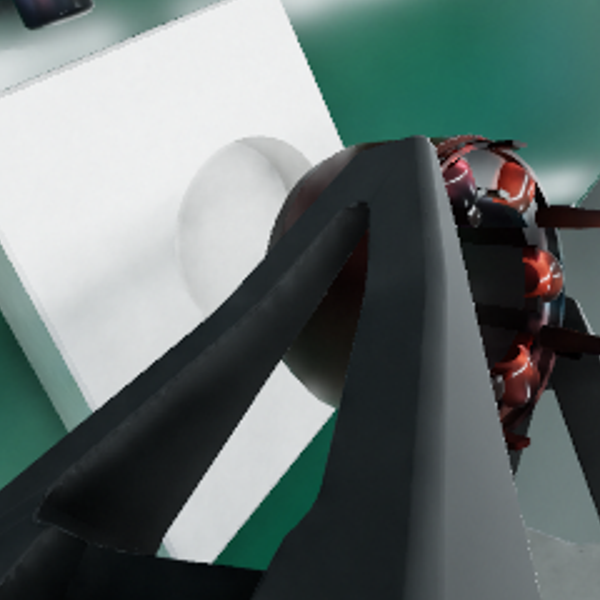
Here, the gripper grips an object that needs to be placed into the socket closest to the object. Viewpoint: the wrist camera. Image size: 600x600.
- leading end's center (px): (358, 267)
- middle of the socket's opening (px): (260, 229)
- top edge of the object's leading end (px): (366, 152)
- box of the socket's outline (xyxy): [175, 135, 329, 330]
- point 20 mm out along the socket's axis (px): (308, 230)
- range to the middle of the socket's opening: 18.2 cm
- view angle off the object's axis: 44 degrees
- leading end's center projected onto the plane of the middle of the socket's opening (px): (217, 255)
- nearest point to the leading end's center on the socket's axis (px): (400, 233)
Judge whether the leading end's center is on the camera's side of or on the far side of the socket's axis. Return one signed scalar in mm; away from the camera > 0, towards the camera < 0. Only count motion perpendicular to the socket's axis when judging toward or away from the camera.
-12.3
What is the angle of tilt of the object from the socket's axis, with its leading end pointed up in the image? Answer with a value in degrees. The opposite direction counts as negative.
+1
